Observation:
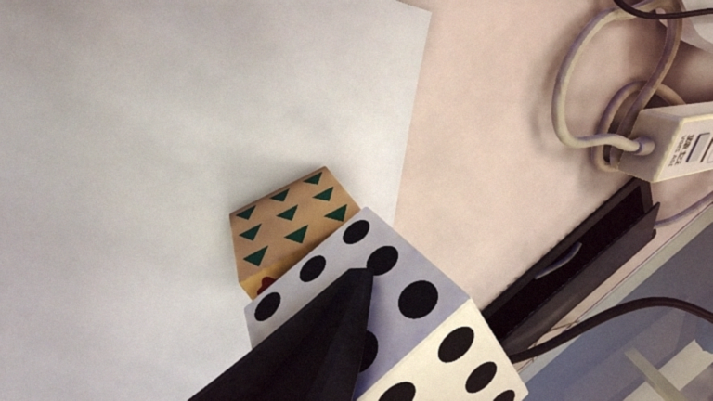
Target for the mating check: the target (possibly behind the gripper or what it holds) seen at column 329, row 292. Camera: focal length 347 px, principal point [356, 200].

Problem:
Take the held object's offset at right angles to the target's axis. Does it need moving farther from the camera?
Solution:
Yes.
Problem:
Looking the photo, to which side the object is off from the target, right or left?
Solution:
Right
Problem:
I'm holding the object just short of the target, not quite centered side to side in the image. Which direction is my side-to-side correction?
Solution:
Leftward.
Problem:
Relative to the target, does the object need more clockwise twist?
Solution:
Yes.
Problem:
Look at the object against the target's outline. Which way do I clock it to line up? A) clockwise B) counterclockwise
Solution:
A
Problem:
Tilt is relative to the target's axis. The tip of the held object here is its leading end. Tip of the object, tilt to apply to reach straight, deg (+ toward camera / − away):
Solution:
4°
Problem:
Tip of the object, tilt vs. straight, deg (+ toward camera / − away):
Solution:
-4°
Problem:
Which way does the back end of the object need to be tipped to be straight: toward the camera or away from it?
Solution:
The back end needs to be tipped away from the camera.
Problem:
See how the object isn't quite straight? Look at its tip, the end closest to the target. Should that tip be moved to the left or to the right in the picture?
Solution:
Right
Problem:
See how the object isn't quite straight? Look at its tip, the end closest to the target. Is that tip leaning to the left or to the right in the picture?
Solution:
Left
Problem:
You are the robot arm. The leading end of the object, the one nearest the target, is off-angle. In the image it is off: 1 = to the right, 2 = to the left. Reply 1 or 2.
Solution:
2
